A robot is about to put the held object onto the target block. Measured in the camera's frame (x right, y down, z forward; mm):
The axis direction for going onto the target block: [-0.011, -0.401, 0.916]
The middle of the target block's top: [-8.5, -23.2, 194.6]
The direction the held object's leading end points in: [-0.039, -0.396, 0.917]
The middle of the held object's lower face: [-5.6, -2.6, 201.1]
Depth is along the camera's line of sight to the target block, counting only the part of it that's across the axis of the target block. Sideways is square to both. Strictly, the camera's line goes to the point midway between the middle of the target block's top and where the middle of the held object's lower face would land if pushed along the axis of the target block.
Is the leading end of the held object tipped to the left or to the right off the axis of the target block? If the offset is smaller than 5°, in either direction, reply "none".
none

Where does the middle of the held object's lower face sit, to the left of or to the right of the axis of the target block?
right

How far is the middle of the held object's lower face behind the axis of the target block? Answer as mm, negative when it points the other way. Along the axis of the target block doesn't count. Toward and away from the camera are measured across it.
+21.2
